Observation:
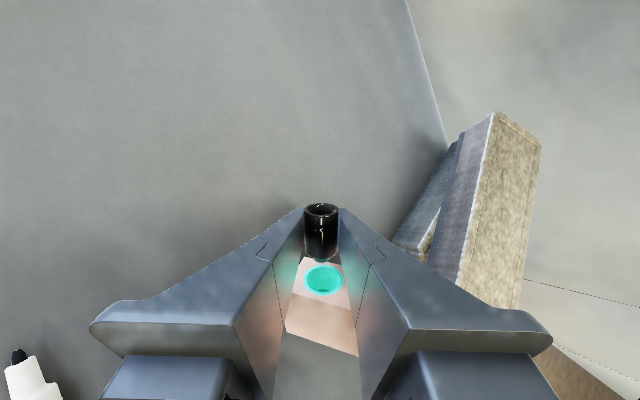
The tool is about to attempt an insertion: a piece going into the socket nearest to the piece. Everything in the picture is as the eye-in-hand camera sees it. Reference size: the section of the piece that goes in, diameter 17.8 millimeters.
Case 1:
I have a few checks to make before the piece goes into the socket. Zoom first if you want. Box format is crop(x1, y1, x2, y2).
crop(250, 180, 370, 300)
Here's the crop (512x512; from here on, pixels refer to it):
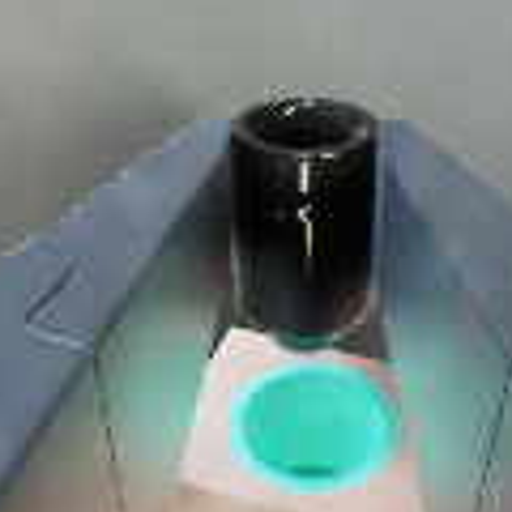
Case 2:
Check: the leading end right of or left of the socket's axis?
Left
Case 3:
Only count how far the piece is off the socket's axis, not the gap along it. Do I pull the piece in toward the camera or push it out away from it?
Pull it in toward the camera, 5.7 mm.
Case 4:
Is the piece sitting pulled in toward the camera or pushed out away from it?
Pushed out away from the camera, 5.7 mm.
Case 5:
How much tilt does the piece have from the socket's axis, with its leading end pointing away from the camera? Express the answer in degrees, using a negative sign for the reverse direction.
-4
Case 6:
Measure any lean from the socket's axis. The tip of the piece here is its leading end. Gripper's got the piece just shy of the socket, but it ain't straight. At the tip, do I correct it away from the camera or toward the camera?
Away
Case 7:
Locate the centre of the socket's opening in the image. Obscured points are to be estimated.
(311, 421)
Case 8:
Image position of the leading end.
(304, 333)
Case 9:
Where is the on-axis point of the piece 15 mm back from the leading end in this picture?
(304, 231)
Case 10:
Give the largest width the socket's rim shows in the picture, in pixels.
144
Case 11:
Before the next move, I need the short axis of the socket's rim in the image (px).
108
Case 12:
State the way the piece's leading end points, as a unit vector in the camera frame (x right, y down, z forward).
[0.00, 0.94, 0.34]
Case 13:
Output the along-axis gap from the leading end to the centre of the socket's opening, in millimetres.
9.5
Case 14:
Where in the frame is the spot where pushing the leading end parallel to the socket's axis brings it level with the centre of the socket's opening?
(304, 389)
